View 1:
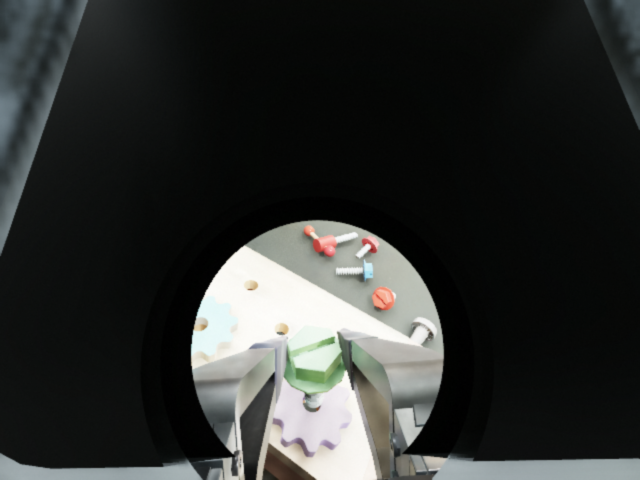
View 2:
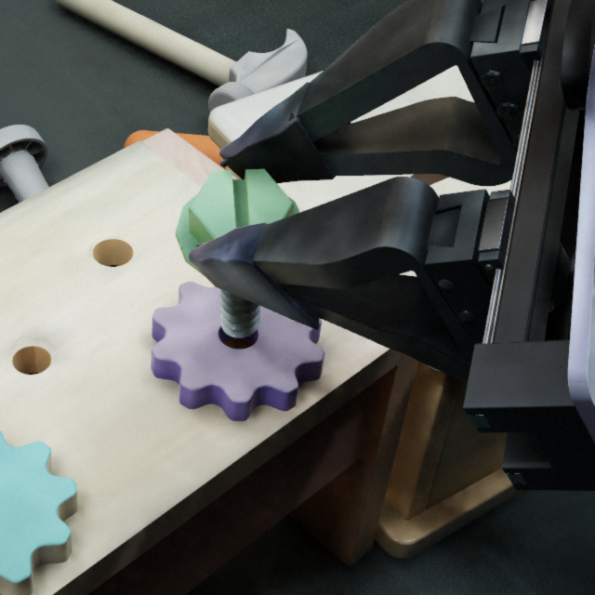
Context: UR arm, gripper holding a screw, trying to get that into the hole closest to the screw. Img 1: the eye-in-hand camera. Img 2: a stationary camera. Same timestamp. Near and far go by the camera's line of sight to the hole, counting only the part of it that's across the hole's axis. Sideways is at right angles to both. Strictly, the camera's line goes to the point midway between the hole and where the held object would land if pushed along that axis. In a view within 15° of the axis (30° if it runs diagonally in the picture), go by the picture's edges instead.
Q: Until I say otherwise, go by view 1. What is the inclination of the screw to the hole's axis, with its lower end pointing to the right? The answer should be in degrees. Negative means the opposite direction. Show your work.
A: Lower end at (313, 399)
50 mm back along its center line: (313, 355)
If it were straight, that would be at (332, 355)
The difference has a component of 17.6 px to the left
At about 1.97 px/mm, that's 17.6 / 1.97 = 8.9 mm
Its top leans asin(8.9 / 50) = 10° that way, so its lower end points to the right
Final answer: 10

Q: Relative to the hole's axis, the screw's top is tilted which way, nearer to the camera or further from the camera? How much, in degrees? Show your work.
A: Lower end at (313, 399)
50 mm back along its center line: (313, 355)
If it were straight, that would be at (332, 355)
The difference has a component of 7.2 px nearer to the camera
At about 1.72 px/mm, that's 7.2 / 1.72 = 4.2 mm
Its top leans asin(4.2 / 50) = 5° that way, so its lower end points further from the camera
Final answer: Nearer, 5°
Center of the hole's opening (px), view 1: (312, 401)
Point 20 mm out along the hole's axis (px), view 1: (318, 386)
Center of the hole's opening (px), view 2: (238, 333)
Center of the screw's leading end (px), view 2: (239, 325)
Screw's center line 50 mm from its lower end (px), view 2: (239, 224)
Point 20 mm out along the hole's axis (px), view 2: (242, 286)
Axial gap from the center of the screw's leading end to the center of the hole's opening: 3.7 mm
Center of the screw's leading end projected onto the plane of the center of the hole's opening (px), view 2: (238, 334)
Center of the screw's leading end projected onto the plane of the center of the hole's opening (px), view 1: (312, 401)

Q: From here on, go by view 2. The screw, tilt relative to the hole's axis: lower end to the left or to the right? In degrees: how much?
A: Right, 2°

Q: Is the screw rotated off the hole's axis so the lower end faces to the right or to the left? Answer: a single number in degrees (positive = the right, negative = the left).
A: 2
